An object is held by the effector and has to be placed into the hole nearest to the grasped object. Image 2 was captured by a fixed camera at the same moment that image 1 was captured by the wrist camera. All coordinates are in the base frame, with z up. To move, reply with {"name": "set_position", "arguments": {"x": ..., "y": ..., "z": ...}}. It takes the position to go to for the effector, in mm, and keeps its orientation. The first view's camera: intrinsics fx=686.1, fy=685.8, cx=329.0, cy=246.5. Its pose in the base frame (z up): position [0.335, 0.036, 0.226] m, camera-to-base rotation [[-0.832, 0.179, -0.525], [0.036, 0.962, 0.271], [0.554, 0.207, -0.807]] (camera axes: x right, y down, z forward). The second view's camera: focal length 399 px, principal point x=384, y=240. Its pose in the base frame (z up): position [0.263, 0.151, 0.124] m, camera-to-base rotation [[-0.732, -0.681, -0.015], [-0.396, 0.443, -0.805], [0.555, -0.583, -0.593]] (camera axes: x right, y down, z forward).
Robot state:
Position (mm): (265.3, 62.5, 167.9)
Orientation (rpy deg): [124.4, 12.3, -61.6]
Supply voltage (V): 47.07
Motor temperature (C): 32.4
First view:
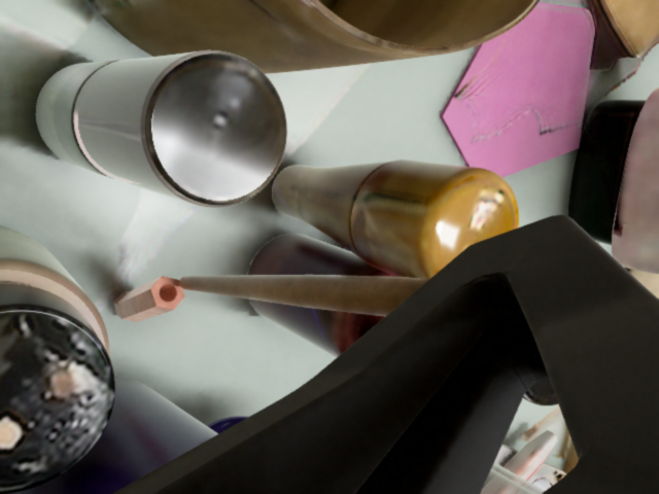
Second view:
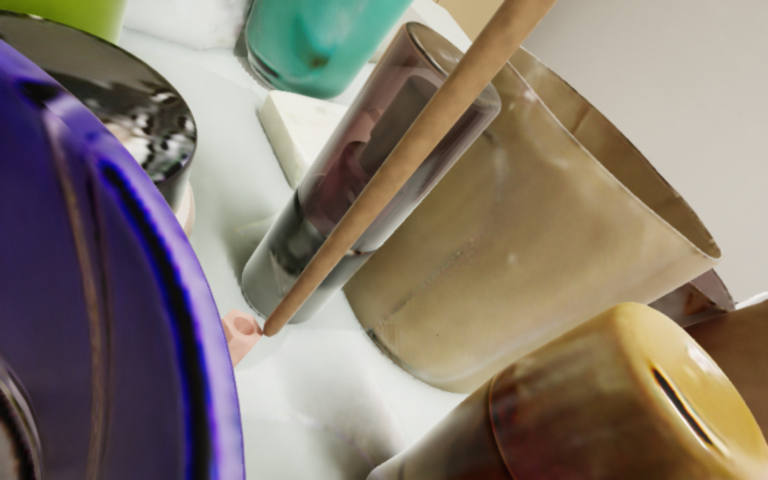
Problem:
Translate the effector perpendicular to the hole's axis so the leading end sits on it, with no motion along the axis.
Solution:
{"name": "set_position", "arguments": {"x": 270.1, "y": 64.2, "z": 168.6}}
